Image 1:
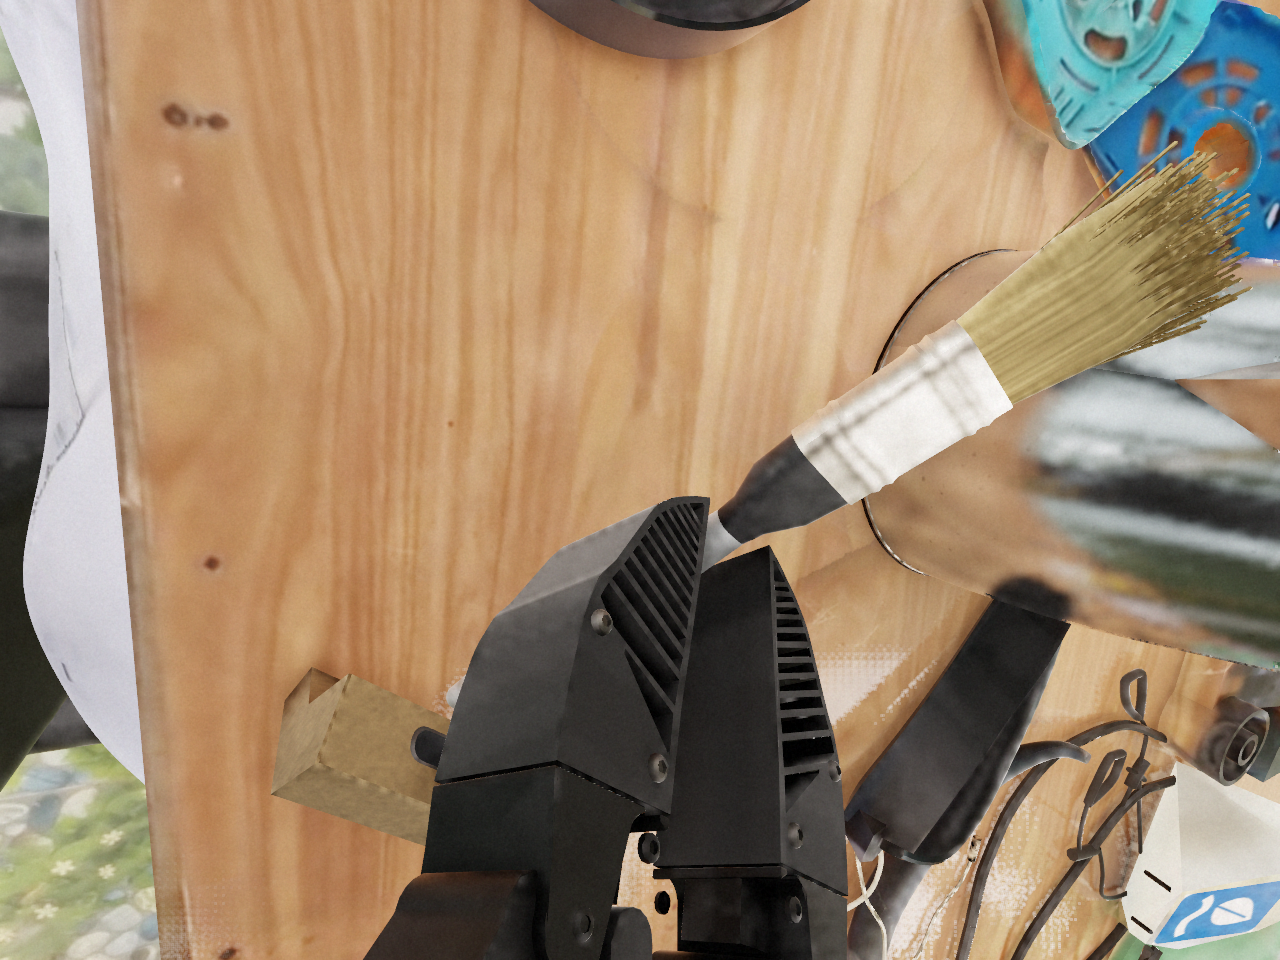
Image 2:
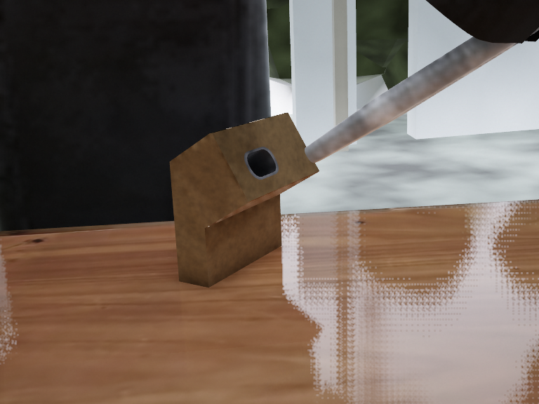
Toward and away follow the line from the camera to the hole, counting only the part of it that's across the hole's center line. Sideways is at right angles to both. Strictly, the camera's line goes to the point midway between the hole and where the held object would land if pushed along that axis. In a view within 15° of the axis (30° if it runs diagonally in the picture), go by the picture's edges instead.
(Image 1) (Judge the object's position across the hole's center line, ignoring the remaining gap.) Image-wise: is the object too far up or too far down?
Too far up
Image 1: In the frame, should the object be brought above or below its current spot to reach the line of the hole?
Below
